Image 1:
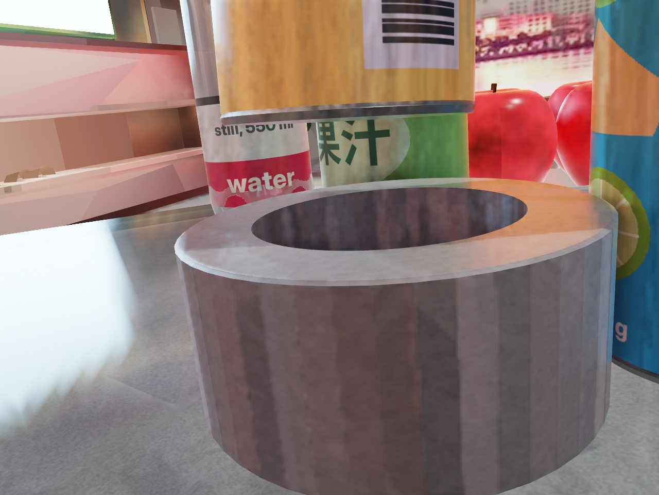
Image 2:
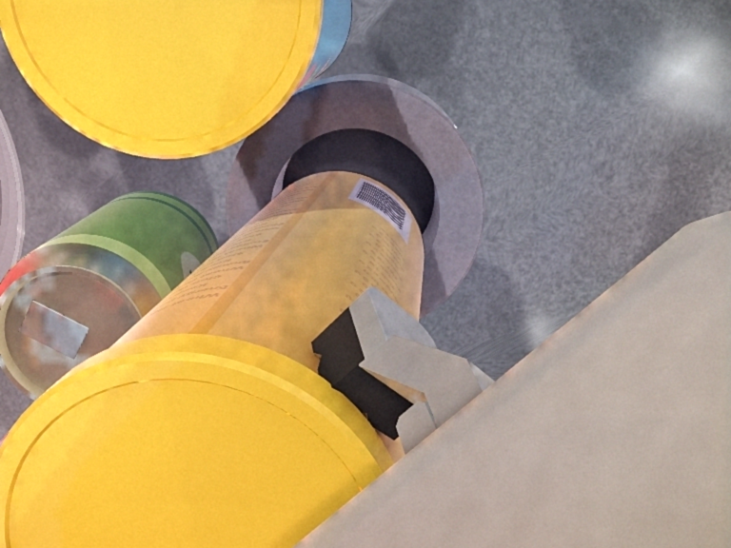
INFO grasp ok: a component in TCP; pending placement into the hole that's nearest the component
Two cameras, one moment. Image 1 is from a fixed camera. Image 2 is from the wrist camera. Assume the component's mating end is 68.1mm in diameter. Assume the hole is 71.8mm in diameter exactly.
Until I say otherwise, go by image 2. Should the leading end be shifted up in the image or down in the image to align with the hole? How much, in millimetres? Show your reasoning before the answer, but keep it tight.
Leading end at [339, 254], hole at [355, 213]
Gap along the axis ≈ 24.7 mm
Pushed straight in, it lands at [342, 238]
Its miss has a component of 25.3 px down in the image
Scale that way ≈ 2.28 px/mm
Offset = 25.3 / 2.28 = 11.1 mm
Answer: Up, 11.1 mm

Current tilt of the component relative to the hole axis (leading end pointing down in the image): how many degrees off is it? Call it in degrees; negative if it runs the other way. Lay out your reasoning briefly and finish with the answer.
Leading end at [339, 254]
50 mm back along its center line: [321, 290]
If it were straight, that would be at [331, 293]
The difference has a component of 3.0 px up in the image
At about 2.78 px/mm, that's 3.0 / 2.78 = 1.1 mm
Its rear end leans asin(1.1 / 50) = 1° that way, so its leading end points down in the image
Answer: 1

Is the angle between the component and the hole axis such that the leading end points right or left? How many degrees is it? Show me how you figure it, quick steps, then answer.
Leading end at [339, 254]
50 mm back along its center line: [321, 290]
If it were straight, that would be at [331, 293]
The difference has a component of 9.6 px left
At about 2.93 px/mm, that's 9.6 / 2.93 = 3.3 mm
Its rear end leans asin(3.3 / 50) = 4° that way, so its leading end points right
Answer: Right, 4 degrees

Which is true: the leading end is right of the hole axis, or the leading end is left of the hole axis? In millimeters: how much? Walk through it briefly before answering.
Leading end at [339, 254], hole at [355, 213]
Gap along the axis ≈ 24.7 mm
Pushed straight in, it lands at [342, 238]
Its miss has a component of 12.4 px left
Scale that way ≈ 2.34 px/mm
Offset = 12.4 / 2.34 = 5.3 mm
Answer: Left, 5.3 mm
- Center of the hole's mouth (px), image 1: [385, 212]
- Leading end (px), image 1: [347, 119]
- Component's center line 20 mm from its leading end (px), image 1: [343, 42]
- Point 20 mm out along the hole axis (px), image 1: [379, 136]
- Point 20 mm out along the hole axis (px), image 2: [353, 224]
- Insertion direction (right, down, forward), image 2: [0.03, -0.29, 0.96]
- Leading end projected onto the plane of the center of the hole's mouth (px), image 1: [354, 207]
